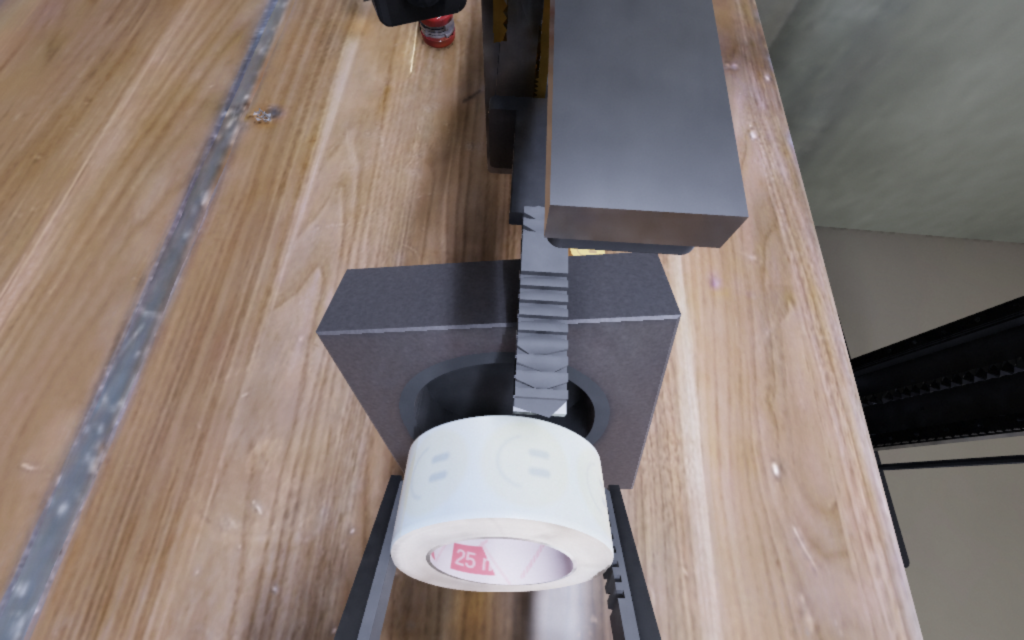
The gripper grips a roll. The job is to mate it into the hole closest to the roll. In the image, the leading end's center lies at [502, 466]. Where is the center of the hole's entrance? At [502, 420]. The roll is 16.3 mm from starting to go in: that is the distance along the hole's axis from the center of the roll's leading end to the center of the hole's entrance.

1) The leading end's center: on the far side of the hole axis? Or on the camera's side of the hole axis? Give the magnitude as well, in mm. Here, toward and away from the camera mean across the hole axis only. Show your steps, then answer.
Leading end at [502, 466], hole at [502, 420]
Gap along the axis ≈ 16.3 mm
Pushed straight in, it lands at [504, 425]
Its miss has a component of 4.5 px away from the camera
Scale that way ≈ 1.42 px/mm
Offset = 4.5 / 1.42 = 3.2 mm
Answer: Far side, 3.2 mm
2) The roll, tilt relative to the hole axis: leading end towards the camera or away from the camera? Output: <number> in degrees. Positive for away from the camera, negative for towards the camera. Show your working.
If it were straight, the roll would be seen about 65° from end-on
It's seen about 64° from end-on
Its back end leans 65 - 64 = 1° towards the camera, so its leading end points away from the camera
Answer: 1
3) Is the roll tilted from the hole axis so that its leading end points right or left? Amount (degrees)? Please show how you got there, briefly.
Leading end at [502, 466]
30 mm back along its center line: [499, 563]
If it were straight, that would be at [498, 563]
The difference has a component of 0.4 px right
At about 3.37 px/mm, that's 0.4 / 3.37 = 0.1 mm
Its back end leans asin(0.1 / 30) = 0° that way
Answer: 0 degrees
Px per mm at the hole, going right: 2.7
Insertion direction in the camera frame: [0.02, -0.70, 0.71]
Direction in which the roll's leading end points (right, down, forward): [0.02, -0.70, 0.71]
